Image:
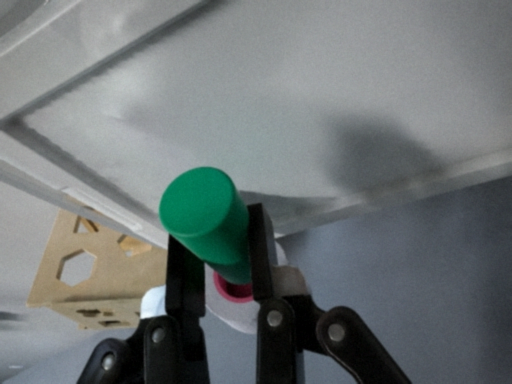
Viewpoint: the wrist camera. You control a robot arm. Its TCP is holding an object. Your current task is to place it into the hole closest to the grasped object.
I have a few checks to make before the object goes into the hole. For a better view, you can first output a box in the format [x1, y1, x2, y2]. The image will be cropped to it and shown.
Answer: [150, 160, 350, 360]
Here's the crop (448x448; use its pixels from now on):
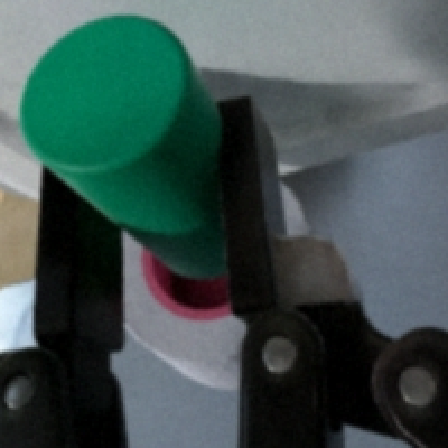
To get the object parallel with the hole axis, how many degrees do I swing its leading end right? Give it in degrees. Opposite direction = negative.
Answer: -3.5
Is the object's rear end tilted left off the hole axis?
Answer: yes
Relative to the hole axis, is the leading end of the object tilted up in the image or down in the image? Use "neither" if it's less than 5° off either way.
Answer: neither
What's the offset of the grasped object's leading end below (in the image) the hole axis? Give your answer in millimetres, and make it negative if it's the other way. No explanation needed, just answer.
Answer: 0.5
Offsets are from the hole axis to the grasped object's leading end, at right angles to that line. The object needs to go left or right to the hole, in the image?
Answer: Left
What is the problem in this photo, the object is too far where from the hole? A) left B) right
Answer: B
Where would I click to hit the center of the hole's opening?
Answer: (206, 250)
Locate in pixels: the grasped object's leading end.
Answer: (209, 217)
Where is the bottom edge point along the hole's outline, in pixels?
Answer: (205, 309)
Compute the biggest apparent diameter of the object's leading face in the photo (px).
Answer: 126
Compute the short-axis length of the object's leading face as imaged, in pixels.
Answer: 113
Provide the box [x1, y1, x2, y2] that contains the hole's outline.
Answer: [151, 196, 263, 309]
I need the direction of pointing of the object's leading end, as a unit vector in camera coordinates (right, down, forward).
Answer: [0.24, 0.51, 0.82]
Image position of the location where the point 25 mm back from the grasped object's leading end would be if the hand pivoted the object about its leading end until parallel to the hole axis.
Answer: (182, 172)
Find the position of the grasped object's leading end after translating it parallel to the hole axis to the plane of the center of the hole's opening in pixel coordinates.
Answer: (228, 250)
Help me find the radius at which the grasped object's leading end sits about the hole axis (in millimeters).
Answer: 5.8
